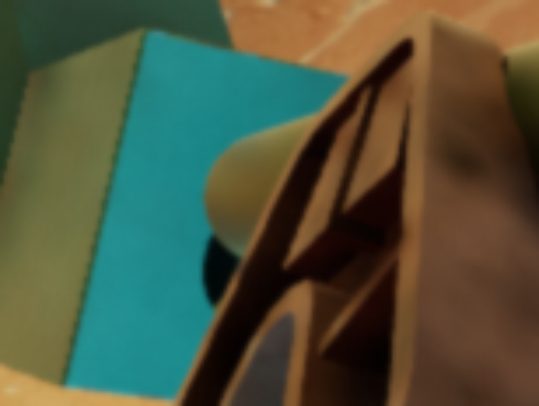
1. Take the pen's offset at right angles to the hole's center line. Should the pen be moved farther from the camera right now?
Yes

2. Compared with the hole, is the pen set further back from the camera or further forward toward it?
Further forward

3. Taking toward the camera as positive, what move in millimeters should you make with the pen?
-6.3 mm

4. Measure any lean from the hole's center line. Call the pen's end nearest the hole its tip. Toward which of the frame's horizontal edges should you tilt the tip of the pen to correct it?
Toward the top edge

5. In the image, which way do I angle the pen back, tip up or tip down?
Tip up

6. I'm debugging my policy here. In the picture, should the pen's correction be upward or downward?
Downward

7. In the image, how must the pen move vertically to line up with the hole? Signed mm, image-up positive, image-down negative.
-5.4 mm
